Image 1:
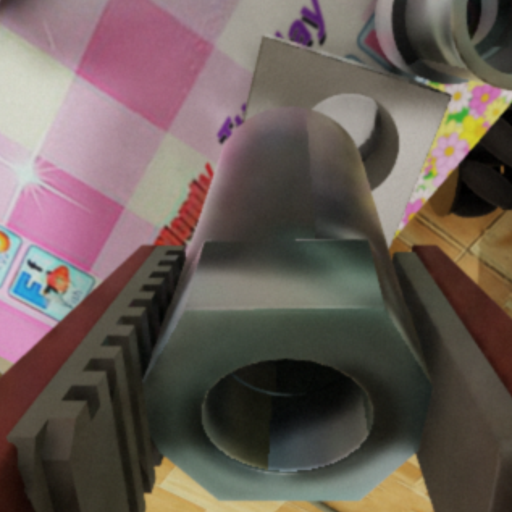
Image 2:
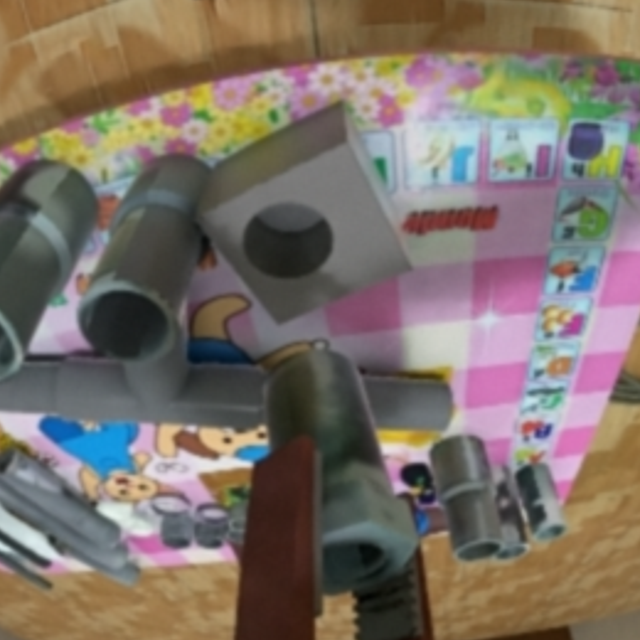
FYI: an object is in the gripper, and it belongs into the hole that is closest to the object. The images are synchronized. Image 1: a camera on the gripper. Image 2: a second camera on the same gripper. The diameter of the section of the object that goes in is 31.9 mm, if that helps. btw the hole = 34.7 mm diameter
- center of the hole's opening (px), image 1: (346, 148)
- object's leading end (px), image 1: (290, 180)
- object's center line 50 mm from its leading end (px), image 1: (288, 334)
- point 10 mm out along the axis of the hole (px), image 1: (349, 155)
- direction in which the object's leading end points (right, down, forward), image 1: [0.01, -0.57, 0.82]
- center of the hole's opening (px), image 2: (287, 242)
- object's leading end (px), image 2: (312, 388)
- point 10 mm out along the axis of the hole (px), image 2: (287, 256)
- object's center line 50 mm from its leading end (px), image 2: (338, 516)
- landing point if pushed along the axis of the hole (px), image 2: (310, 277)
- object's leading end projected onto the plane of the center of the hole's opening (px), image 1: (291, 130)
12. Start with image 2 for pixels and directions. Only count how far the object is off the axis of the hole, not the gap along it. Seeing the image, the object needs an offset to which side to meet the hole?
The left
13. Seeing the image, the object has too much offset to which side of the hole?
The right
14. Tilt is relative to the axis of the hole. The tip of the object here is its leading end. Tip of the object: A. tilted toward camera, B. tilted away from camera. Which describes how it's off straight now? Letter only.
B
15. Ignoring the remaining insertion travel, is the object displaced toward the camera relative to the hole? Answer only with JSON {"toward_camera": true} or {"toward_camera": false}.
{"toward_camera": false}
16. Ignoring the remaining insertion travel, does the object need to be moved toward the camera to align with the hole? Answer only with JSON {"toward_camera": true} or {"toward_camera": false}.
{"toward_camera": true}
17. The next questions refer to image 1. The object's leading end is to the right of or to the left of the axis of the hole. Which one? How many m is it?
left, 0.018 m
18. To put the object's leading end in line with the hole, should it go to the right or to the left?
right
